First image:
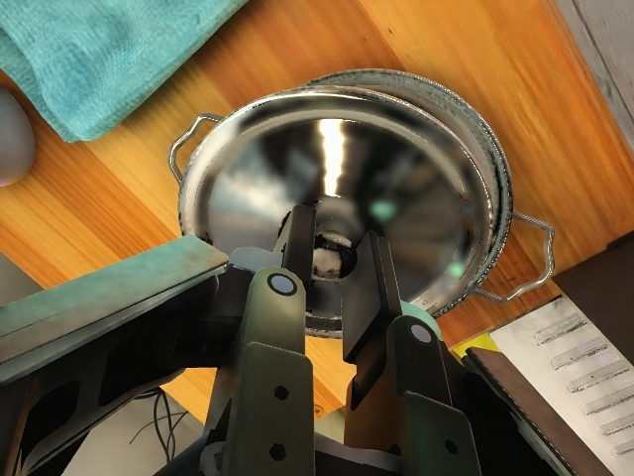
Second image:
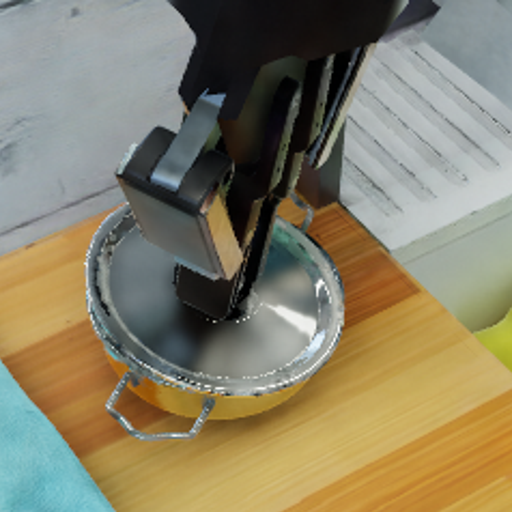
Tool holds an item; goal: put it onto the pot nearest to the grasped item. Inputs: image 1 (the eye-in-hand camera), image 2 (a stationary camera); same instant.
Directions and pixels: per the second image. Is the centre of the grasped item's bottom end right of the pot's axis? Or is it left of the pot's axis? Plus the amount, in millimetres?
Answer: left, 0.4 mm
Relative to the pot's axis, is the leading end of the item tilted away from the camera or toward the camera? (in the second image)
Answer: away
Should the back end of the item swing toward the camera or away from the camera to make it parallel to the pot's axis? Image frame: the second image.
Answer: away
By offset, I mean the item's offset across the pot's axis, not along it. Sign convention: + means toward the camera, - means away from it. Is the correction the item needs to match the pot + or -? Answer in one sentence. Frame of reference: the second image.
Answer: The correction is -.
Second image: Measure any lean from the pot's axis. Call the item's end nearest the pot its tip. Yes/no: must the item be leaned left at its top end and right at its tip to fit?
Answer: yes
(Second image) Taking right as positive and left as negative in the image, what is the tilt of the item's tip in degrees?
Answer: -13.1°
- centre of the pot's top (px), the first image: (364, 221)
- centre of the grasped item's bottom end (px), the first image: (331, 235)
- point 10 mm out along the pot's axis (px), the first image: (365, 234)
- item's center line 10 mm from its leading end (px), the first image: (328, 255)
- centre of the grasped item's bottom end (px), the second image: (214, 292)
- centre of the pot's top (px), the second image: (215, 292)
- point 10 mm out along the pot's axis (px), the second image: (216, 273)
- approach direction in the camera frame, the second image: [0.01, 0.61, 0.79]
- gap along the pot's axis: 11.4 mm
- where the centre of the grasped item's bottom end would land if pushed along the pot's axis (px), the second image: (213, 313)
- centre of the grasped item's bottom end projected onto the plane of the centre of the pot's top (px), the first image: (332, 221)
